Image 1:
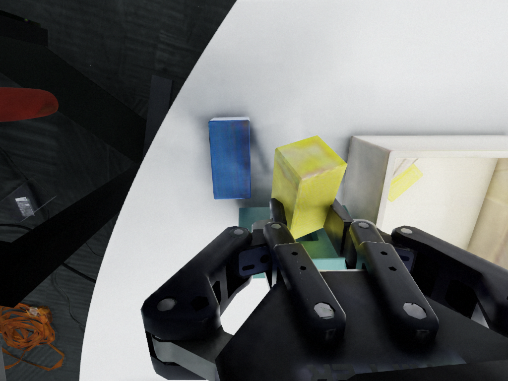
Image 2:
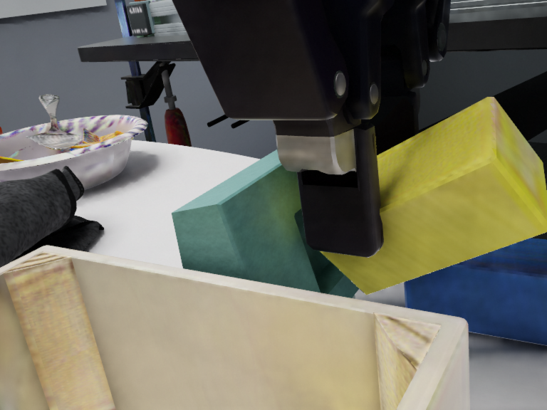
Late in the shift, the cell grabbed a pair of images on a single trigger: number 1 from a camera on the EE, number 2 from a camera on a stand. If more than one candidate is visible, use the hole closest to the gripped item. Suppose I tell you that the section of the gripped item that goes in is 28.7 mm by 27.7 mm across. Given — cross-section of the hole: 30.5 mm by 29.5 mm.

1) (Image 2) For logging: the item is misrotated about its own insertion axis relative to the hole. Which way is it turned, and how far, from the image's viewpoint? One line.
counterclockwise 23 degrees
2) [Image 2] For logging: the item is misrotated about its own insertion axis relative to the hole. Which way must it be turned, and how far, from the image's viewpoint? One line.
clockwise 23 degrees
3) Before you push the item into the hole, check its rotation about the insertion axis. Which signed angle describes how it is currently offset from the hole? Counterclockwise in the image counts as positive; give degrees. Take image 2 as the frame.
+23°
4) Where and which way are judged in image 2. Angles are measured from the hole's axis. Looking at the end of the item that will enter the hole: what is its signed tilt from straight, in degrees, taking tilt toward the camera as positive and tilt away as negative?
-5°
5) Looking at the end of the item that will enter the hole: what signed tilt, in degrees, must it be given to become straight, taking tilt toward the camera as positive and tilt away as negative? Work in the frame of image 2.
5°
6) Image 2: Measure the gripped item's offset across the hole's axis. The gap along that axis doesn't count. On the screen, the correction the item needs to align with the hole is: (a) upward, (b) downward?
(a) upward
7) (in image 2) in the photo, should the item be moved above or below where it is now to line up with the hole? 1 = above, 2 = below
1
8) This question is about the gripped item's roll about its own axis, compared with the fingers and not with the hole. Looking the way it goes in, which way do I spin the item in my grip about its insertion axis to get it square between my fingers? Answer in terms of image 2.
Clockwise
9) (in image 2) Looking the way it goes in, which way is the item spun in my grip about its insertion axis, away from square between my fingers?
Counterclockwise
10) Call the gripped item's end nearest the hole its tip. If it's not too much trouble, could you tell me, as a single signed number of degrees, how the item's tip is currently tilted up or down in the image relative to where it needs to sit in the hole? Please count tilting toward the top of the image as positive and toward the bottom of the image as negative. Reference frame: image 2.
-14°
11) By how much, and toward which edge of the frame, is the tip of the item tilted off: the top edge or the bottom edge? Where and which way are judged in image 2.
14° toward the bottom edge
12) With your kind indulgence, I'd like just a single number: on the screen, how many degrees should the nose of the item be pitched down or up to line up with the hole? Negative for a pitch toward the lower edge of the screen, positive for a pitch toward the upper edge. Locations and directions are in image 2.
+14°
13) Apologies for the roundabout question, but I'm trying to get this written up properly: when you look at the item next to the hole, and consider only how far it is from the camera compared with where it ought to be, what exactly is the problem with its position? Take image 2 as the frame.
It's too close to the camera
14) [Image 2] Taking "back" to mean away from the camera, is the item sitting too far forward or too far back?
too far forward
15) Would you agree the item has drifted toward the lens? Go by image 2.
Yes
